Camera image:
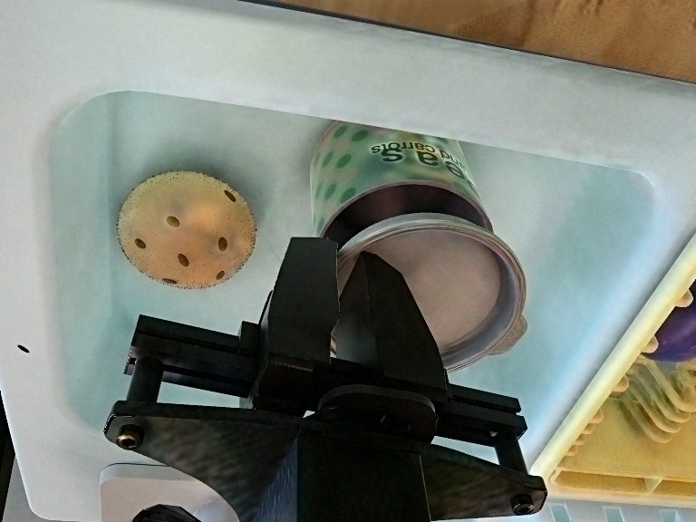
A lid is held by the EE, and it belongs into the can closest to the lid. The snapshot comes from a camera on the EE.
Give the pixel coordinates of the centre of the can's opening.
[404, 257]
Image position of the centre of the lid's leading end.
[415, 289]
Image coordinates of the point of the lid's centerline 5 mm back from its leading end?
[418, 299]
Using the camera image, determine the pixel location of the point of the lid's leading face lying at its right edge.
[508, 269]
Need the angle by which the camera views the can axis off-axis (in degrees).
40
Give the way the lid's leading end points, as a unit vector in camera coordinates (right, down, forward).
[-0.06, -0.62, 0.78]
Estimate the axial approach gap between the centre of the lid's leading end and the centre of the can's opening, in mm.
22.4
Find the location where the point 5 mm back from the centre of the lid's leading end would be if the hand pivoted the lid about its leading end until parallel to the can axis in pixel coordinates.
[418, 299]
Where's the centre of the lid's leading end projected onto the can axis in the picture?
[414, 301]
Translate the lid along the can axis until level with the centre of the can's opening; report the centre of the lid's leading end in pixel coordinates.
[406, 245]
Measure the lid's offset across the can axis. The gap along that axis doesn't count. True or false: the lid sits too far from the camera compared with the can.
False
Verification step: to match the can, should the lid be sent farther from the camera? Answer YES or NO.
YES
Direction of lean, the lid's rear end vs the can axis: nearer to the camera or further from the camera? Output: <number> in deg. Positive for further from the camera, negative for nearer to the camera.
-1
